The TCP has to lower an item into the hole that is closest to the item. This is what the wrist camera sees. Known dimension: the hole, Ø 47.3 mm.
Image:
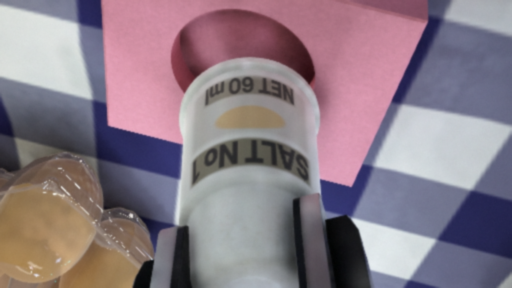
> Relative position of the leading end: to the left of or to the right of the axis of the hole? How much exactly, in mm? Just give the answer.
6.7 mm right

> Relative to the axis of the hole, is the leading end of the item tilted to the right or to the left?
left

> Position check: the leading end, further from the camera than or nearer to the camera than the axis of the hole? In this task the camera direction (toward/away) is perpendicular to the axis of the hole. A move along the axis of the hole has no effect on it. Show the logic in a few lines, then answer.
Leading end at (249, 117), hole at (241, 72)
Gap along the axis ≈ 8.2 mm
Pushed straight in, it lands at (254, 101)
Its miss has a component of 23.6 px further from the camera
Scale that way ≈ 2.27 px/mm
Offset = 23.6 / 2.27 = 10.4 mm
Answer: further

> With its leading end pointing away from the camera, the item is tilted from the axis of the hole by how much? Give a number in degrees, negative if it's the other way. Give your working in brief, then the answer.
Leading end at (249, 117)
50 mm back along its center line: (251, 229)
If it were straight, that would be at (213, 245)
The difference has a component of 21.2 px nearer to the camera
At about 2.14 px/mm, that's 21.2 / 2.14 = 9.9 mm
Its back end leans asin(9.9 / 50) = 11° that way, so its leading end points further from the camera
Answer: 11

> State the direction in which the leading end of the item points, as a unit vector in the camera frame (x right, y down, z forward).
[-0.02, -0.60, 0.80]

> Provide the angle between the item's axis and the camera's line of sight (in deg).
35

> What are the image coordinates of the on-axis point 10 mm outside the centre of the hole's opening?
(235, 92)

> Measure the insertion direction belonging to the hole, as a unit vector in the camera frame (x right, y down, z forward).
[0.19, -0.71, 0.68]

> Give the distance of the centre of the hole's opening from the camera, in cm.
18.3 cm
